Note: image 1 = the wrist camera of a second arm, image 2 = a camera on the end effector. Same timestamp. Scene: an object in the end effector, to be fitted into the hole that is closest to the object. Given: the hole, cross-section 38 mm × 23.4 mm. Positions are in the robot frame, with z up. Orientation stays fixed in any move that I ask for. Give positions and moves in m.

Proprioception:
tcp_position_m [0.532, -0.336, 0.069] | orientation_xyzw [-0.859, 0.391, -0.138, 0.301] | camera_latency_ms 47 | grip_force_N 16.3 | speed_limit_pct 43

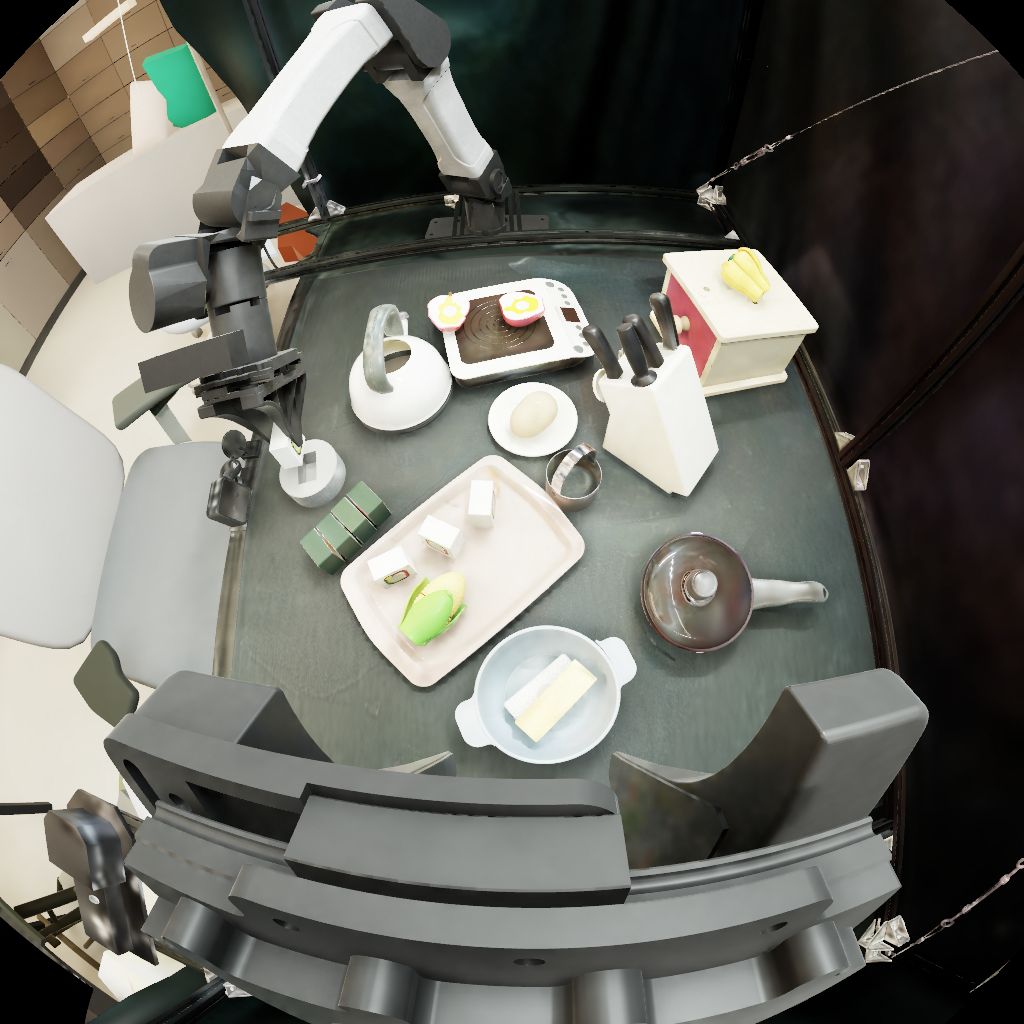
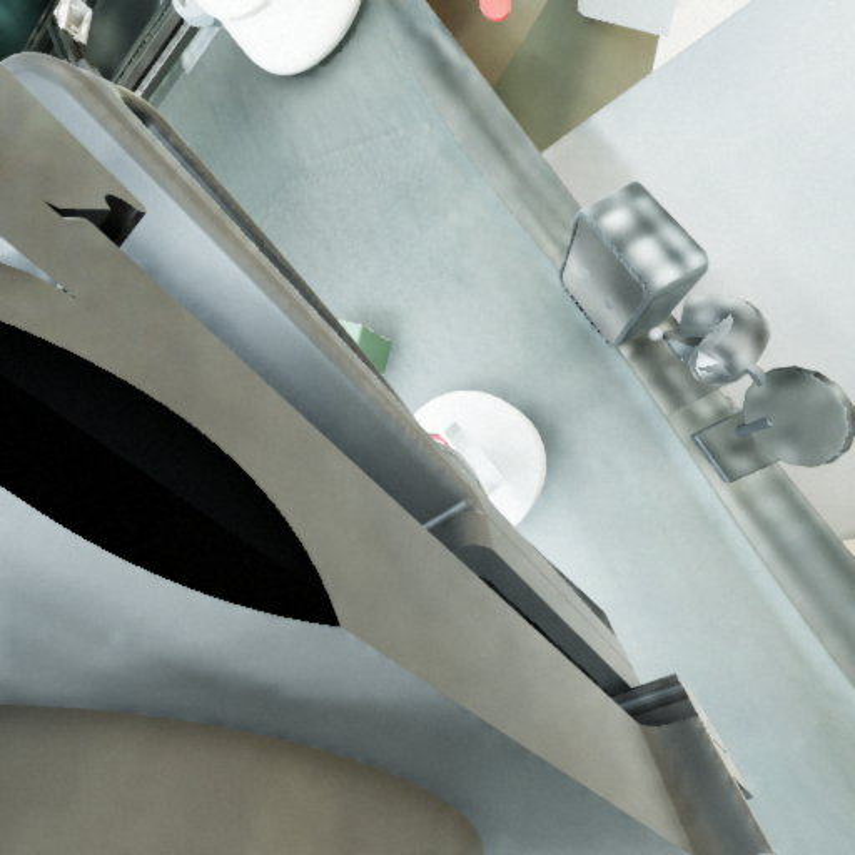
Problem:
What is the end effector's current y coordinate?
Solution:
-0.336
